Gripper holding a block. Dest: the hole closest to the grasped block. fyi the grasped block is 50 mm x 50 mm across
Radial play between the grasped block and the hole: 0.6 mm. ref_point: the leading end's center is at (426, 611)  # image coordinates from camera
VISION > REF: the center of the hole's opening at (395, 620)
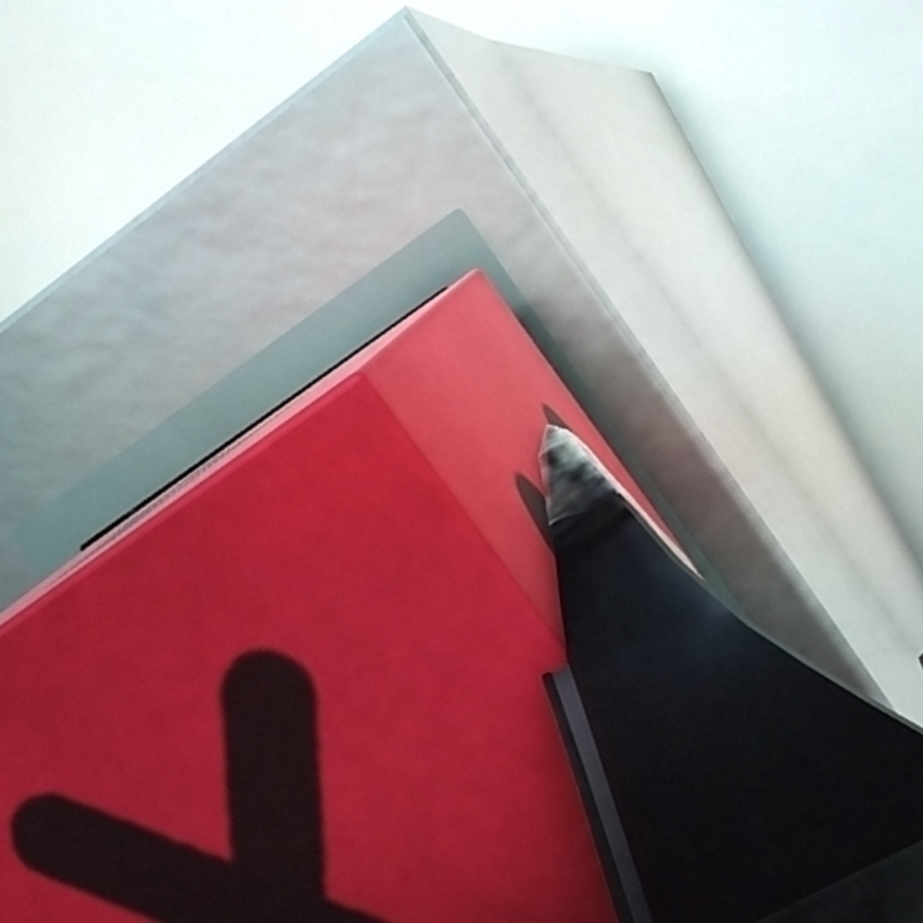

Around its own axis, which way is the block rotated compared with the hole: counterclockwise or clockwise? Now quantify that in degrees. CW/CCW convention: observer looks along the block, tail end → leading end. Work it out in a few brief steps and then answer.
Across its leading end, its midline runs from (276, 411) to (570, 806)
Matched to the hole, that would run from (278, 410) to (569, 806)
So it's rolled about 0°
Answer: 0°
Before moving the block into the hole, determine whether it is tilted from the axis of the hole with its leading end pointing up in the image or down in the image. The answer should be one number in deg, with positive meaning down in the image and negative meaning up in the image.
-1
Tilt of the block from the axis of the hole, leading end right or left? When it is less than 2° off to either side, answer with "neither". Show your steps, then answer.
Leading end at (426, 611)
30 mm back along its center line: (357, 762)
If it were straight, that would be at (336, 755)
The difference has a component of 20.8 px right
At about 12.58 px/mm, that's 20.8 / 12.58 = 1.7 mm
Its tail end leans asin(1.7 / 30) = 3° that way, so its leading end points left
Answer: left
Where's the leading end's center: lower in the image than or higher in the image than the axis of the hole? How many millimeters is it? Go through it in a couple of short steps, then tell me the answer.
Leading end at (426, 611), hole at (395, 620)
Gap along the axis ≈ 5.3 mm
Pushed straight in, it lands at (438, 592)
Its miss has a component of 30.0 px up in the image
Scale that way ≈ 9.08 px/mm
Offset = 30.0 / 9.08 = 3.3 mm
Answer: higher, 3.3 mm
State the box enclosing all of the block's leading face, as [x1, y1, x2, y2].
[89, 265, 779, 921]
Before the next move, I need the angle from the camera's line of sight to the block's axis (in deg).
24°
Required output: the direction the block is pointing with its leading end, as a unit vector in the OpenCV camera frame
[0.12, -0.18, 0.98]
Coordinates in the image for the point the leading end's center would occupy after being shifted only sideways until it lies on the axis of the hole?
(381, 639)
